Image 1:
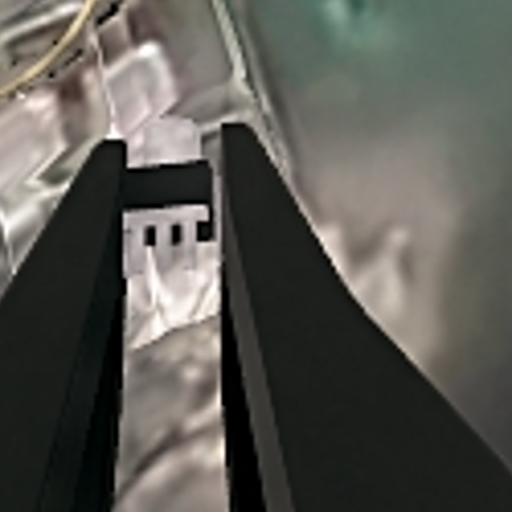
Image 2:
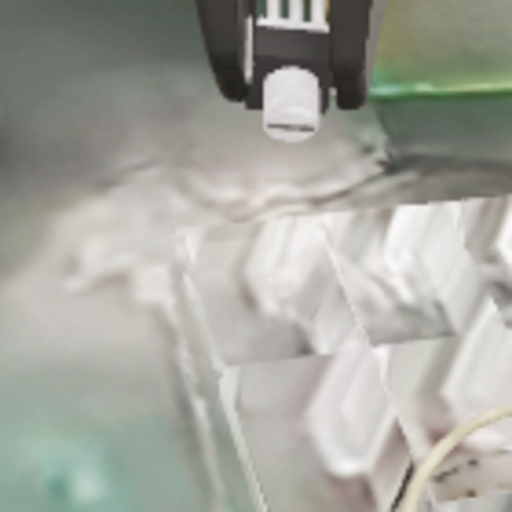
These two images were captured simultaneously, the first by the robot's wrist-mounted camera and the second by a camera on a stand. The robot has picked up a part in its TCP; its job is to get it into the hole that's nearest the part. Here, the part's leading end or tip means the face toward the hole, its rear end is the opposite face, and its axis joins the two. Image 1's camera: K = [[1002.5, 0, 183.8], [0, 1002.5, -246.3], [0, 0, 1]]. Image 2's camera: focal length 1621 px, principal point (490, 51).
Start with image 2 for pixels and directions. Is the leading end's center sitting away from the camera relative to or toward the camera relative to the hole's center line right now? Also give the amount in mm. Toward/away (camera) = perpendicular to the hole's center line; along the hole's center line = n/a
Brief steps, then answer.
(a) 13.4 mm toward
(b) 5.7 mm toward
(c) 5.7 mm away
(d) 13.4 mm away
Image 2: leading end at (285, 97), hole at (268, 288)
Image 1: leading end at (182, 221), hole at (211, 200)
Let g be the gap along the axis, d the offset away from image 2's camera, and s the offset to the right in image 2
s ≈ -2.9 mm
In image 2 it looks 22.4 mm out along the axis: 0.73 g + 0.68 d + 0.01 s = 22.4
In image 1 it looks 3.5 mm across the axis (down is positive): 0.87 d + 0.49 s = 3.5
Solving: g = 25.5 mm, d = 5.7 mm
So: c

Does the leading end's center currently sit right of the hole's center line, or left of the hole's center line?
Left

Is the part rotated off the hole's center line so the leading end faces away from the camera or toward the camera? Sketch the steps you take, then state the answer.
Leading end at (285, 97)
10 mm back along its center line: (297, 41)
If it were straight, that would be at (300, 28)
The difference has a component of 10.8 px toward the camera
At about 4.9 px/mm, that's 10.8 / 4.9 = 2.2 mm
Its rear end leans asin(2.2 / 10) = 13° that way, so its leading end points away from the camera
So: Away
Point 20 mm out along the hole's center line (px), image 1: (174, 173)
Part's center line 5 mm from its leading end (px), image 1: (172, 203)
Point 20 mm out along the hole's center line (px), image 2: (296, 165)
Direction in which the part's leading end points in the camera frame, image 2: [-0.22, 0.66, 0.72]
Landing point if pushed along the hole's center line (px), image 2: (252, 254)
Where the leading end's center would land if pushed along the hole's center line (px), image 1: (230, 249)

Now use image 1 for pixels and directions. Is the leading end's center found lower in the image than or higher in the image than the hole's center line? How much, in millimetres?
Lower, 6.0 mm

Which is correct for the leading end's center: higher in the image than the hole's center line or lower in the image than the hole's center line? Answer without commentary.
Lower
